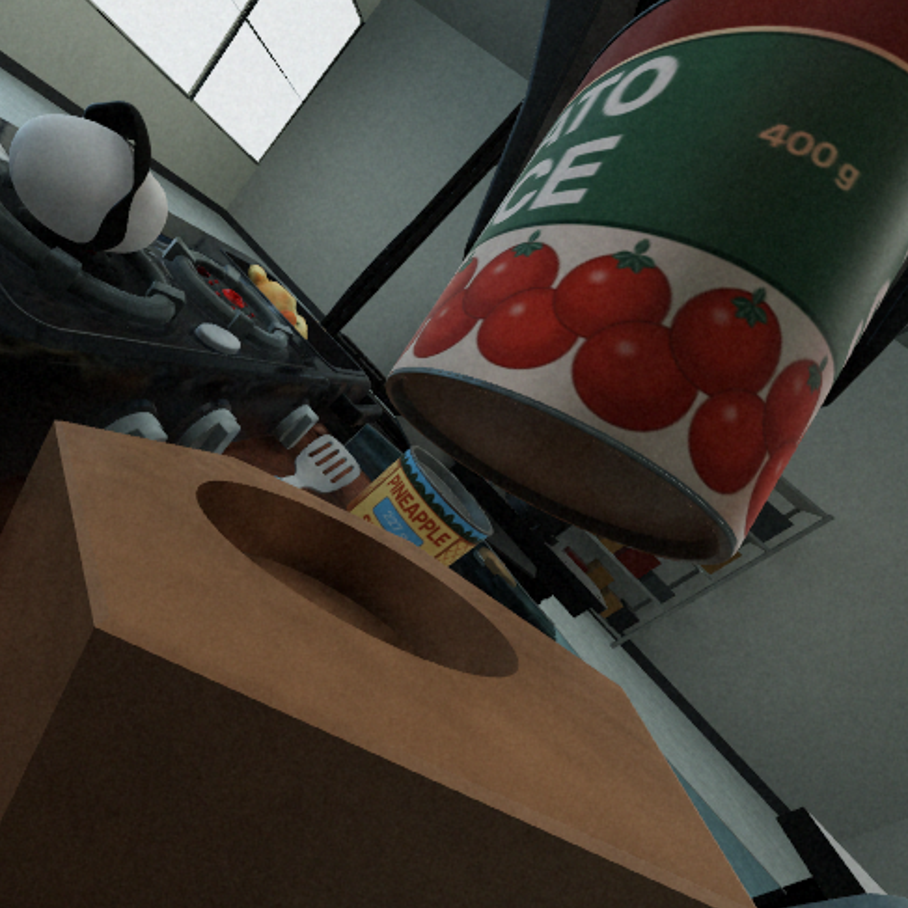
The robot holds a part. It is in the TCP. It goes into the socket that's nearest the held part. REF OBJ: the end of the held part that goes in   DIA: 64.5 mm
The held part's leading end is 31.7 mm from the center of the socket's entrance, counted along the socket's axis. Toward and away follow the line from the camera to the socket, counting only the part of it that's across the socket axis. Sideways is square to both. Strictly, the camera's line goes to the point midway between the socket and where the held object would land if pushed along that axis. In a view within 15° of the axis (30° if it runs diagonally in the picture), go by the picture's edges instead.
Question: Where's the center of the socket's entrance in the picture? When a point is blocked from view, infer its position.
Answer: (350, 558)
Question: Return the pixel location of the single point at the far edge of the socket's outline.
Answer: (375, 539)
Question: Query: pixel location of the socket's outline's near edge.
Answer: (300, 595)
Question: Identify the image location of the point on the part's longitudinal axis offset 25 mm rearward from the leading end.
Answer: (590, 363)
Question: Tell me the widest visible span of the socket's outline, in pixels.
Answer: 367
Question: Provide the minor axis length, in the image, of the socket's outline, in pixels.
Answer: 86
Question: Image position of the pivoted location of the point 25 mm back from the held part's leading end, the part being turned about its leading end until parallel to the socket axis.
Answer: (584, 352)
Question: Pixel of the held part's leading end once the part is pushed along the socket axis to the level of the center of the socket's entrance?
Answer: (452, 609)
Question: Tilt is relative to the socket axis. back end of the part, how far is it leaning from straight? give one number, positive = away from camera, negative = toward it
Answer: +8°
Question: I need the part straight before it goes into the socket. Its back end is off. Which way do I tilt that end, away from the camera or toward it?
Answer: Toward the camera.
